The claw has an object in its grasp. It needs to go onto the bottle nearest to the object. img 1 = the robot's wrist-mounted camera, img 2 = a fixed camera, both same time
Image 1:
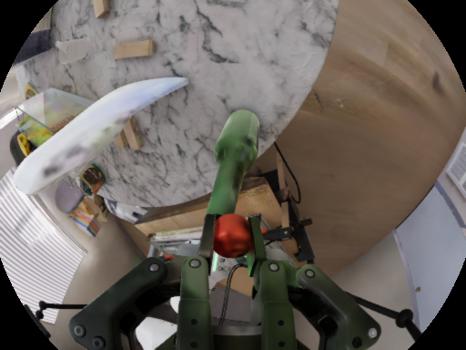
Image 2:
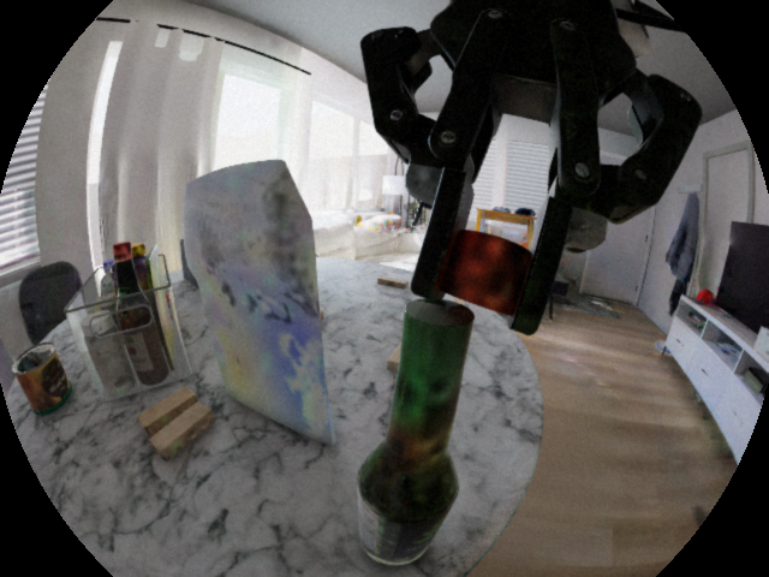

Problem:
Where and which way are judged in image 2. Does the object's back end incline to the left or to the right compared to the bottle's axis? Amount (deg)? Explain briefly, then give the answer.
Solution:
Leading end at [477, 302]
10 mm back along its center line: [488, 269]
If it were straight, that would be at [483, 269]
The difference has a component of 6.0 px to the right
At about 3.39 px/mm, that's 6.0 / 3.39 = 1.8 mm
Its back end leans asin(1.8 / 10) = 10° that way, so its leading end points to the left
Final answer: 10 deg right
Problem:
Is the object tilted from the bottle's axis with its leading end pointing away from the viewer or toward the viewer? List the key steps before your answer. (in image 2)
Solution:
Leading end at [477, 302]
10 mm back along its center line: [488, 269]
If it were straight, that would be at [483, 269]
The difference has a component of 1.9 px away from the viewer
At about 0.78 px/mm, that's 1.9 / 0.78 = 2.4 mm
Its back end leans asin(2.4 / 10) = 14° that way, so its leading end points toward the viewer
Final answer: Toward
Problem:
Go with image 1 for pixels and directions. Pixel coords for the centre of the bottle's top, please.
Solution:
[218, 222]
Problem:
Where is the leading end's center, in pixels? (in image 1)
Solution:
[231, 227]
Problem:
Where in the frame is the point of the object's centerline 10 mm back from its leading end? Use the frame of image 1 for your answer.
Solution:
[232, 237]
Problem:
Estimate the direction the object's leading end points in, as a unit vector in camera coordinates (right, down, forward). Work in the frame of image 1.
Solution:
[-0.02, -0.42, 0.91]
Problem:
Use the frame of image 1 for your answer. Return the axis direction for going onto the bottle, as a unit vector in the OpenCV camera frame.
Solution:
[0.15, -0.63, 0.76]
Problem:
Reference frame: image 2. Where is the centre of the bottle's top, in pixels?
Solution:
[439, 310]
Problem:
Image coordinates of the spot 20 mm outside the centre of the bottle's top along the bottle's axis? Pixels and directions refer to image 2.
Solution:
[447, 243]
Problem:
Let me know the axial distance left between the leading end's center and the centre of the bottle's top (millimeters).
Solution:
3.9
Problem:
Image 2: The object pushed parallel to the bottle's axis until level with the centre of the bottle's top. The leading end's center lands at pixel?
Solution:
[475, 314]
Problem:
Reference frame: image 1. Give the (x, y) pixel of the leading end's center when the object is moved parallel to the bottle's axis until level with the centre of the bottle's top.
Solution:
[232, 223]
